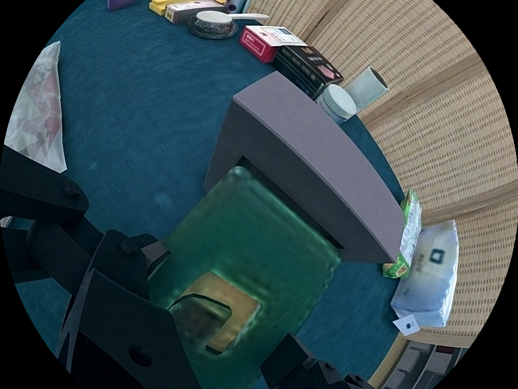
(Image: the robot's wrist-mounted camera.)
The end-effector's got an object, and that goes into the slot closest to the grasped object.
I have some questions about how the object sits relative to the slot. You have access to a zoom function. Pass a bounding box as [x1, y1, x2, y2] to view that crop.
[150, 89, 450, 389]
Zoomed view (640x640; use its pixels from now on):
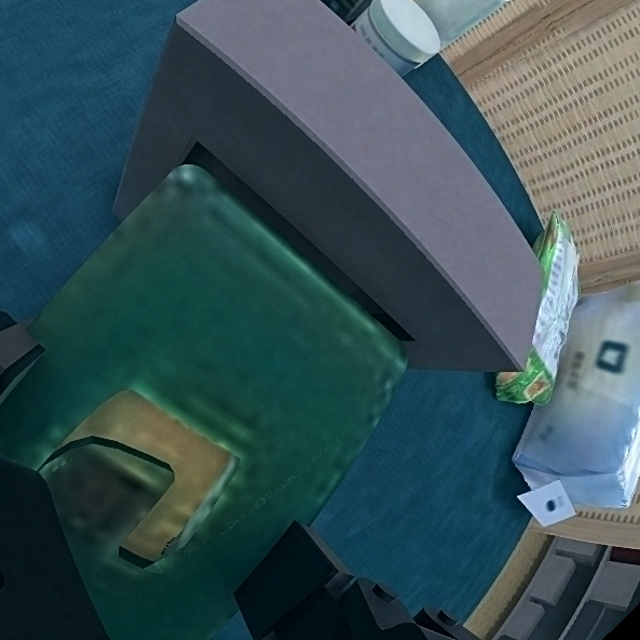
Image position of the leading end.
(280, 276)
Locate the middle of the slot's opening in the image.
(281, 263)
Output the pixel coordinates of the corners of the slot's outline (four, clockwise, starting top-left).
(191, 136), (416, 341), (335, 340), (158, 190)
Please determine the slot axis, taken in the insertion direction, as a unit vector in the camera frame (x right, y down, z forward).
[0.55, -0.72, 0.41]
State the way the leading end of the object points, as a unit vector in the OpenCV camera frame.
[0.55, -0.73, 0.41]
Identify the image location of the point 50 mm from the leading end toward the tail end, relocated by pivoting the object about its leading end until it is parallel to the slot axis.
(163, 445)
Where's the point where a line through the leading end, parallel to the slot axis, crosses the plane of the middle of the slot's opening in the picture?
(288, 264)
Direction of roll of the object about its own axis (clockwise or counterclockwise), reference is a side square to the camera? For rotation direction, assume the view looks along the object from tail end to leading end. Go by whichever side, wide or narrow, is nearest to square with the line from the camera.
clockwise
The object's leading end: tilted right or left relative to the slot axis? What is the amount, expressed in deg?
0 degrees
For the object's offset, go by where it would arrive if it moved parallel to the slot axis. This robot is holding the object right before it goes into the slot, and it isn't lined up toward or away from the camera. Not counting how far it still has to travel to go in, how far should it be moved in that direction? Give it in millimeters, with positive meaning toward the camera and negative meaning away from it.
-1.7 mm
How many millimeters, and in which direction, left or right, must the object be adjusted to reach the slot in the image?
1.6 mm, left
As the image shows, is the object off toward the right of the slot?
Yes
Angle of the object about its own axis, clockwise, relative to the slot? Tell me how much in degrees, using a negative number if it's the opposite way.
-1
